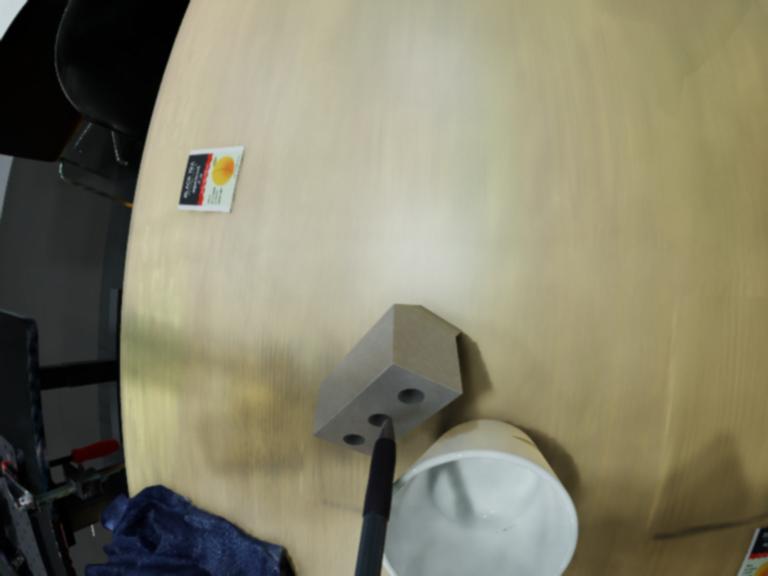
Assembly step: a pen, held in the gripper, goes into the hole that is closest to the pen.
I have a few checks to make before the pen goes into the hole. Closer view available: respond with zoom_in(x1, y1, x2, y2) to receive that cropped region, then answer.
zoom_in(340, 390, 440, 490)
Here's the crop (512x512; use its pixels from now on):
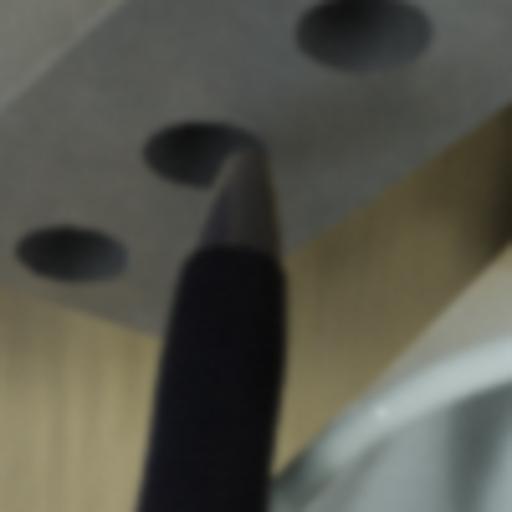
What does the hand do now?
Swing the pen's rear end 5° right and 8° farther from the camera, pivoting on its leading end. Shift the pen 4.1 mm left and 1.4 mm farther from the camera. Then guide it straight in.
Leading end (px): (249, 161)
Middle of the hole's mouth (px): (206, 156)
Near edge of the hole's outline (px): (207, 122)
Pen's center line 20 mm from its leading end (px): (226, 330)
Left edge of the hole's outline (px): (143, 153)
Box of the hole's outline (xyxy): [143, 122, 269, 188]
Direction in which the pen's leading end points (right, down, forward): [0.11, -0.51, 0.86]
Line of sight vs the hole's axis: 58°
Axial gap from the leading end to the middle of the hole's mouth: 1.3 mm
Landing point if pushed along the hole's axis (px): (249, 150)
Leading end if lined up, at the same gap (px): (206, 167)
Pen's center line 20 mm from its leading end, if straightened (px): (243, 347)
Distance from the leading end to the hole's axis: 4.3 mm
